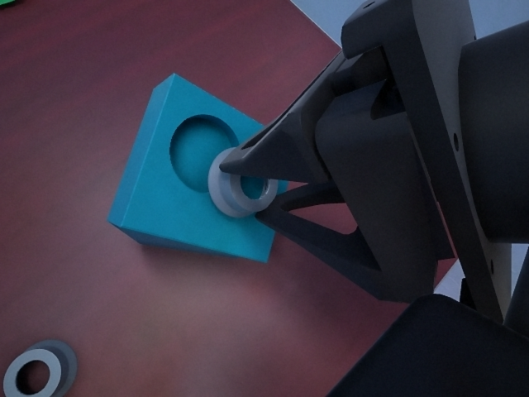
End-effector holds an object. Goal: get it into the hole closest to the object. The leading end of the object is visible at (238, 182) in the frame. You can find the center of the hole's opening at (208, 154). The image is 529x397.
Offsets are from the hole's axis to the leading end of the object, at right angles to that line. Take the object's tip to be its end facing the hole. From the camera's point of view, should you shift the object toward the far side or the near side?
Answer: The near side
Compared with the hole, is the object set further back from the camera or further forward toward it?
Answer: Further back
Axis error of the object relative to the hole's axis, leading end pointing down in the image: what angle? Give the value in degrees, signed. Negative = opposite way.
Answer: 2
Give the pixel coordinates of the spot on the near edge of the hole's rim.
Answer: (169, 156)
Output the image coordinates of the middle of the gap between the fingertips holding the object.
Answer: (244, 186)
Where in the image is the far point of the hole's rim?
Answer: (241, 152)
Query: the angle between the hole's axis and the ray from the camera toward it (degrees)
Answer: 27°
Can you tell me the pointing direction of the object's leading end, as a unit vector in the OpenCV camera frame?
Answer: [-0.63, 0.00, 0.78]
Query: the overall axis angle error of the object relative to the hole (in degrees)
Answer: 3°
